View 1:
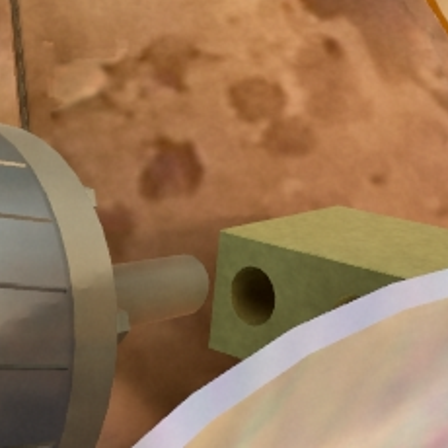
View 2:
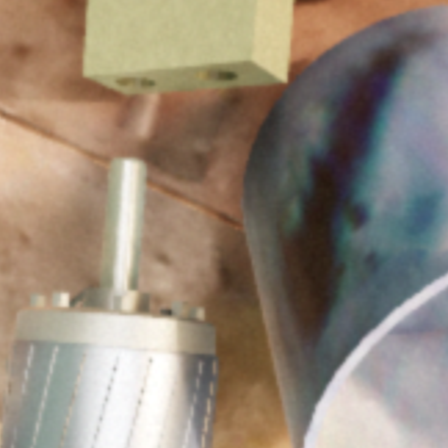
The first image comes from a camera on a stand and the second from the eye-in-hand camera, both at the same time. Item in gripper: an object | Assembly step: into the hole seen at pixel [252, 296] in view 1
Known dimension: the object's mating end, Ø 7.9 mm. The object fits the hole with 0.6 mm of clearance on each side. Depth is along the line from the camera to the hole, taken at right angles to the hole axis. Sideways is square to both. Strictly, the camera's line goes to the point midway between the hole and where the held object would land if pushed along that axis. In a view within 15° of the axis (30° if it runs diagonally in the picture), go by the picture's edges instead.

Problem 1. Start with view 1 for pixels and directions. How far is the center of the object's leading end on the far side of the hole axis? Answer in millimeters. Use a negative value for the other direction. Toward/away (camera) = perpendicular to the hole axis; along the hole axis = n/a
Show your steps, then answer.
View 1: leading end at [190, 283], hole at [252, 296]
View 2: leading end at [128, 161], hole at [135, 82]
Let g be the gap along the axis, d the offset away from view 1's camera, and s the offset downward in view 1
s ≈ -4.2 mm
In view 1 it looks 7.8 mm out along the axis: 0.66 g + 0.75 d + 0.02 s = 7.8
In view 2 it looks 16.2 mm out along the axis: 0.97 g + 0.19 d + 0.13 s = 16.2
Solving: g = 18.4 mm, d = -5.7 mm
Answer: -5.7
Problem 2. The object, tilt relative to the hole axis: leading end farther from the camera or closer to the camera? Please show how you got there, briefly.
If it were straight, the object would be seen about 45° from end-on
It's seen about 42° from end-on
Its rear end leans 45 - 42 = 3° closer to the camera, so its leading end points farther from the camera
Answer: farther
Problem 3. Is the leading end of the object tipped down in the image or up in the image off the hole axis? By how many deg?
3° down
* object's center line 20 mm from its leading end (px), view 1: [77, 304]
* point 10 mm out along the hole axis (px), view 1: [209, 309]
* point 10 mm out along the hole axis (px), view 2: [132, 128]
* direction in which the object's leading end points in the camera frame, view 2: [0.08, -1.00, 0.01]
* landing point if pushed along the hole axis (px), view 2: [134, 74]
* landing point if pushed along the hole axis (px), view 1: [272, 261]
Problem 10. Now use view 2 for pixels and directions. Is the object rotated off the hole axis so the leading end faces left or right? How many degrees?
1° right
